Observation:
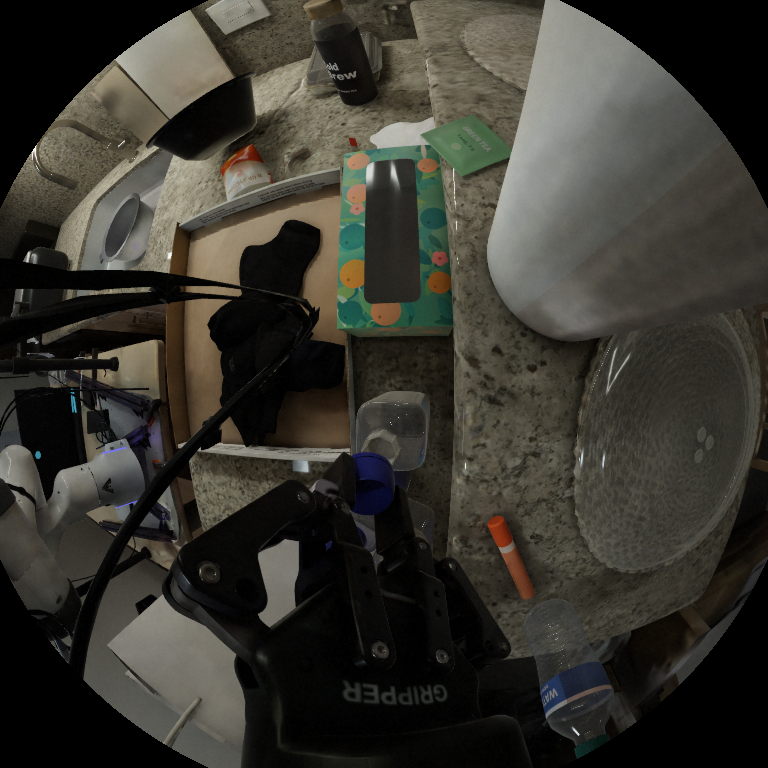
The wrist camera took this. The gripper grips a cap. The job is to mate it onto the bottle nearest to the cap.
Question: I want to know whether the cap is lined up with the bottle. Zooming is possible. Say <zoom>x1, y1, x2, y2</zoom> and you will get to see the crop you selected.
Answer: <zoom>310, 400, 430, 520</zoom>
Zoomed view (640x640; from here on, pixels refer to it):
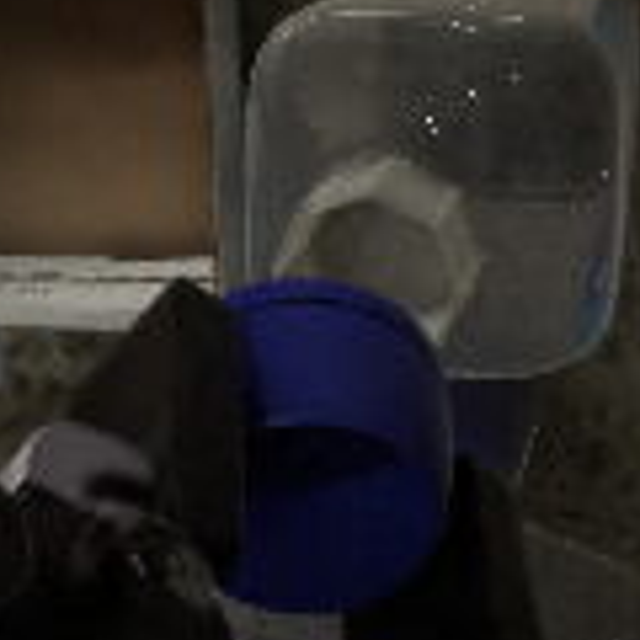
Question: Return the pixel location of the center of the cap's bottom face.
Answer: (299, 395)
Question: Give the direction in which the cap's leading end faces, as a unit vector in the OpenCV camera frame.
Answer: [-0.09, -0.32, 0.94]
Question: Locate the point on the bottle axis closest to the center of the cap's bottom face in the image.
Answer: (301, 377)
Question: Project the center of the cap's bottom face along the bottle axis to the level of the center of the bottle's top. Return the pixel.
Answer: (366, 298)
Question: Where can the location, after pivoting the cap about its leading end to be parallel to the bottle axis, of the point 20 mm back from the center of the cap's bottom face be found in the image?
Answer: (250, 466)
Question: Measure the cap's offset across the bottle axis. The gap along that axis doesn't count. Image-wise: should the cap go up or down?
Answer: Up
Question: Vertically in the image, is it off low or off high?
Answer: Low
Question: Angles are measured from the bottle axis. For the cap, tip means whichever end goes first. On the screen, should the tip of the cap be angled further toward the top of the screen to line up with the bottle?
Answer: No
